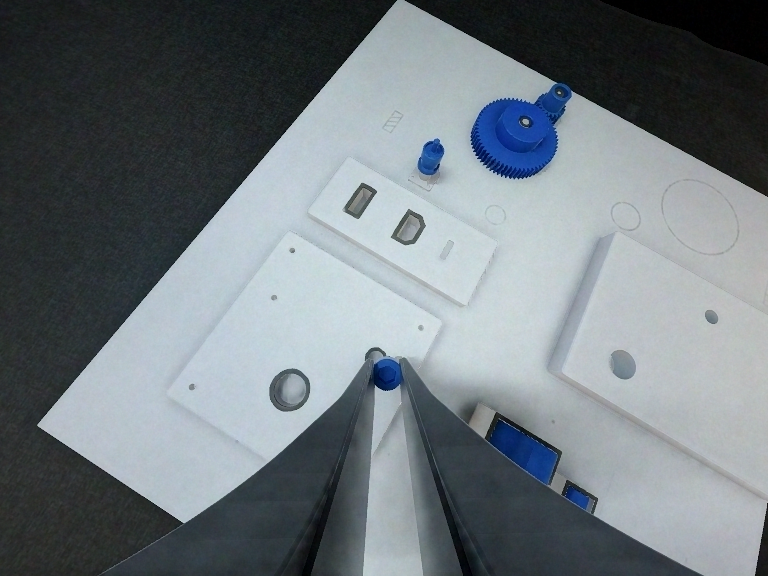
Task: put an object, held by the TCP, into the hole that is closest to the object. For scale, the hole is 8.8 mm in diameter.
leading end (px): [387, 363]
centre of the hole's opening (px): [375, 358]
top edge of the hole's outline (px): [376, 350]
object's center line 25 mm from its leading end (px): [387, 373]
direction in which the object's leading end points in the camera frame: [0.02, 0.13, 0.99]
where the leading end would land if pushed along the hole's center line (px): [385, 361]
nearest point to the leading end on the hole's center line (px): [377, 360]
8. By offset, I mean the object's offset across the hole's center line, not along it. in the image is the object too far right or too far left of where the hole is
too far right
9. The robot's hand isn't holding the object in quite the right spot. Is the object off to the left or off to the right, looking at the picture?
It's off to the right.
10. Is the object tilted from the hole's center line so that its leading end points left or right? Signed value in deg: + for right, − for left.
5.4
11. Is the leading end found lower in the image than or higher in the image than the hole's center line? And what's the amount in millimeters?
lower, 1.7 mm
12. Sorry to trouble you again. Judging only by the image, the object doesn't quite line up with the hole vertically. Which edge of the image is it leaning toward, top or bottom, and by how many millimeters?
Bottom, 1.7 mm
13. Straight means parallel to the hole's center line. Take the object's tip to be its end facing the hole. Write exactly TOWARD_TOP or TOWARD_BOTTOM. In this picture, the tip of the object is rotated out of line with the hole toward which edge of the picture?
TOWARD_TOP
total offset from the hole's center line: 5.5 mm
